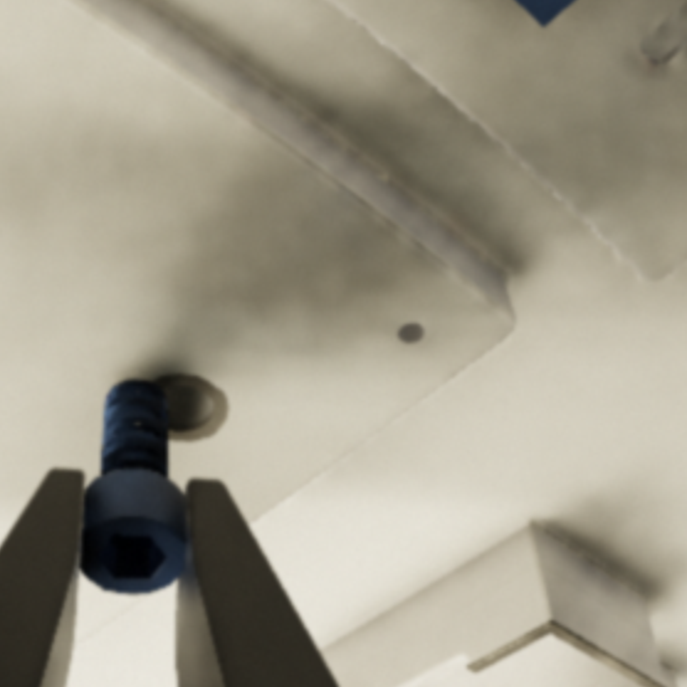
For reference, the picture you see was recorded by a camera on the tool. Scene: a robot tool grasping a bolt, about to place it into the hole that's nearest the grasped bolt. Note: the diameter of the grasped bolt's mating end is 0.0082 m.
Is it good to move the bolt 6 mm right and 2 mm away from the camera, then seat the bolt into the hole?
Not yet. Swing the bolt's tail end 8° away from the camera, pivoting on its leading end. Then make that move, and guide it straight in.
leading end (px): [136, 401]
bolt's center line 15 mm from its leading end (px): [134, 478]
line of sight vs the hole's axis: 46°
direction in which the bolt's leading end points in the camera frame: [0.02, -0.66, 0.75]
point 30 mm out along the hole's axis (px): [179, 598]
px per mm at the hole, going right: 7.6

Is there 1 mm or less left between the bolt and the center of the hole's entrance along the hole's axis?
yes
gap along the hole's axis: 1 mm
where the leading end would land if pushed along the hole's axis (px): [136, 395]
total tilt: 8°
